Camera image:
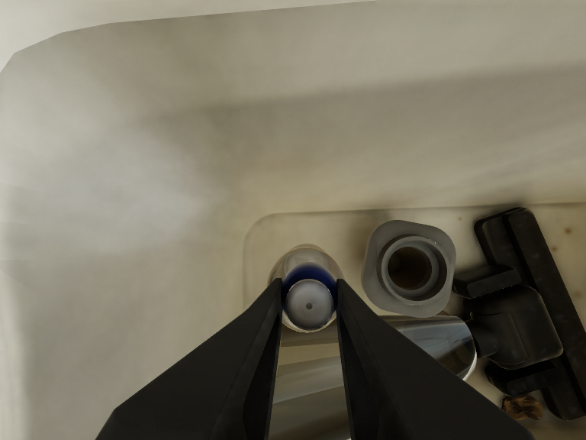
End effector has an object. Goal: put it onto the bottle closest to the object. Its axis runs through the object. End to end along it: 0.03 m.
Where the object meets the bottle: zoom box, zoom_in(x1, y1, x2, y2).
zoom_in(230, 200, 380, 350)
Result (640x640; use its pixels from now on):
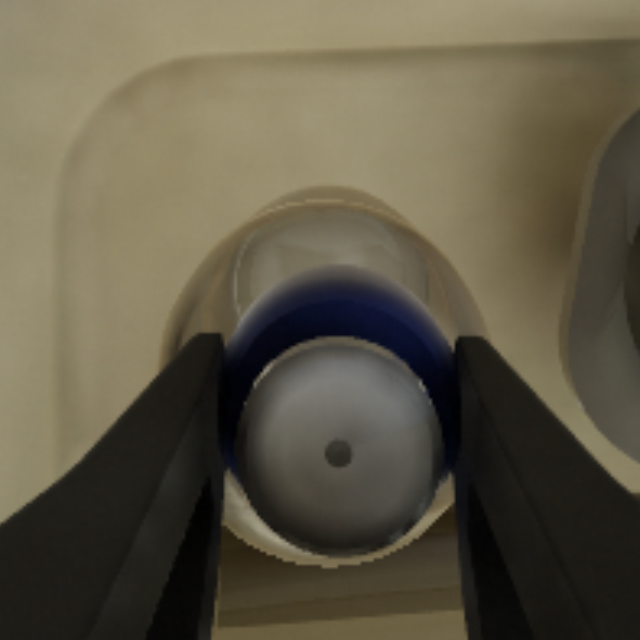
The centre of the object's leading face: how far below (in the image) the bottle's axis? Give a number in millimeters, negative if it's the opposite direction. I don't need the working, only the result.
-11.6
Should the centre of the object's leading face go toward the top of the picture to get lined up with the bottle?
No
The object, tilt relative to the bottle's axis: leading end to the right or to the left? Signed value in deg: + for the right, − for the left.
0
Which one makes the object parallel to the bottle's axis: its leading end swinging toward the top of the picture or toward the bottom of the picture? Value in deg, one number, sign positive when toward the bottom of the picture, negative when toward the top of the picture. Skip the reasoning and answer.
0
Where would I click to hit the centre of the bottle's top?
[322, 469]
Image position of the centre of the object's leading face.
[338, 378]
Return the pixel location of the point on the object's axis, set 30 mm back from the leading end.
[338, 453]
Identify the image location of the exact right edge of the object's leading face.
[452, 380]
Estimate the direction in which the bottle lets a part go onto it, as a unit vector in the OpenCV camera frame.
[0.06, 0.08, 1.00]
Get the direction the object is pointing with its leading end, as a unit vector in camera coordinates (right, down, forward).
[0.07, 0.07, 1.00]
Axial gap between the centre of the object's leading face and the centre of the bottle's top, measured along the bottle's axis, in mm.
4.9 mm
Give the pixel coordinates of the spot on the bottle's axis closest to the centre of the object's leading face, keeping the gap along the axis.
[322, 481]
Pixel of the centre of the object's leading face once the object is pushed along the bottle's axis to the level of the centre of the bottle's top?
[338, 370]
